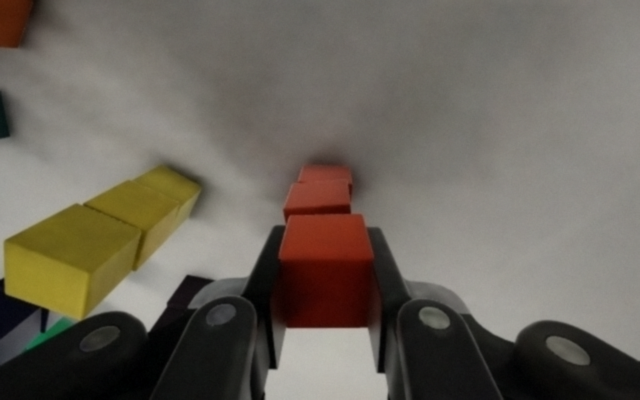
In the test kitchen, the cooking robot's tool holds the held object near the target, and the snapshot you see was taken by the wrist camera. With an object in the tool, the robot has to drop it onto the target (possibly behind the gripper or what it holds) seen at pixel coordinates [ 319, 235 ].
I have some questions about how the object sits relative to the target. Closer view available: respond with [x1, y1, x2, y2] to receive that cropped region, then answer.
[220, 150, 380, 310]
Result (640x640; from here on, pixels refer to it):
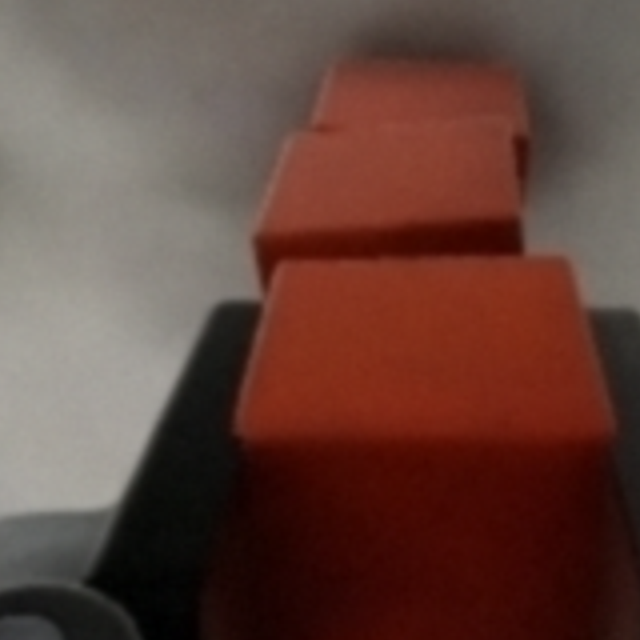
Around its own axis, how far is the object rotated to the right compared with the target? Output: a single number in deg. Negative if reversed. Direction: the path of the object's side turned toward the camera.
4
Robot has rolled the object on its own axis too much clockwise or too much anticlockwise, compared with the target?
clockwise
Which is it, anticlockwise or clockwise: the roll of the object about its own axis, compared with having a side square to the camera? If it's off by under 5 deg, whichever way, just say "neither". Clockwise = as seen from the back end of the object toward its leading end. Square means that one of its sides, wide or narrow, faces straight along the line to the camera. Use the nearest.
neither
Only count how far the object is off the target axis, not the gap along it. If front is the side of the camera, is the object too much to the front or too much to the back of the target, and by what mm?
Too much to the front, 0.8 mm.
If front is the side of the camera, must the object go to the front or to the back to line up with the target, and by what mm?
To the back, 0.8 mm.
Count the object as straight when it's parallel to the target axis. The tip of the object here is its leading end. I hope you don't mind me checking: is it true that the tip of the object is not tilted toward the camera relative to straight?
Yes
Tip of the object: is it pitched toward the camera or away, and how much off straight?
Away, 2°
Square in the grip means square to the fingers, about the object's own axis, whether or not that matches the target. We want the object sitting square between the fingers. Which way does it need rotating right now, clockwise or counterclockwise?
It needs rotating clockwise, by 2°.
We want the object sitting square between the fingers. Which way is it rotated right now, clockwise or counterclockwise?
Right now it's rotated counterclockwise, by 2°.
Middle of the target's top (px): x=399, y=341
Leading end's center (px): x=427, y=379
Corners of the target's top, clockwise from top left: x=247, y=235, x=523, y=214, x=538, y=437, x=290, y=452
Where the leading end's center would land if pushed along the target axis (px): x=429, y=336
